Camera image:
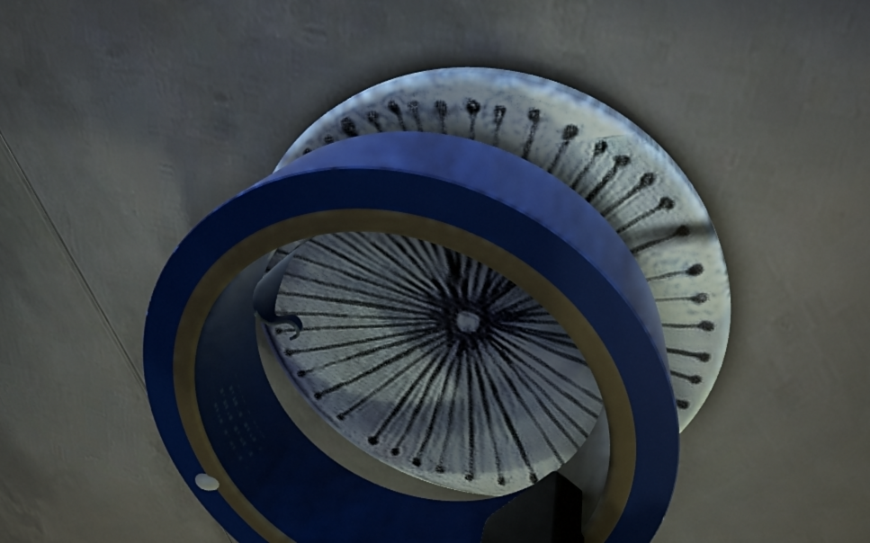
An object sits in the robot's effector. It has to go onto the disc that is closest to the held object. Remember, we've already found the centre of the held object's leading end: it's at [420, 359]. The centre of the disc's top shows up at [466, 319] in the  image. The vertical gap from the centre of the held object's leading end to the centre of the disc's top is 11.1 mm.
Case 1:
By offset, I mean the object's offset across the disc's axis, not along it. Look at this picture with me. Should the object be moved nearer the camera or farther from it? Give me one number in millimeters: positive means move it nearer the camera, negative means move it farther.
+6 mm
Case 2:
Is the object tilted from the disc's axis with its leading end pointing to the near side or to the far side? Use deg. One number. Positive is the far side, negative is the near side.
3
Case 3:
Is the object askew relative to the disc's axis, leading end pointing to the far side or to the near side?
far side
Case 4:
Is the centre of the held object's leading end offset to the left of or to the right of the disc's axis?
left
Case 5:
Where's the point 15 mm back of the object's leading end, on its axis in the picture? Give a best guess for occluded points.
[400, 402]
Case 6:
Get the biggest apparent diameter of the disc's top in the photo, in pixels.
493
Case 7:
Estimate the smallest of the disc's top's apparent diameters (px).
413
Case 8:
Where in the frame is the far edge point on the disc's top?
[398, 473]
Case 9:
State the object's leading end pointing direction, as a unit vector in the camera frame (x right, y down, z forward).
[0.24, -0.39, 0.89]
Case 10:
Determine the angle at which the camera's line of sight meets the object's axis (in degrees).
36
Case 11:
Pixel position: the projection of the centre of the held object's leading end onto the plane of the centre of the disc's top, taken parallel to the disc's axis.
[434, 331]
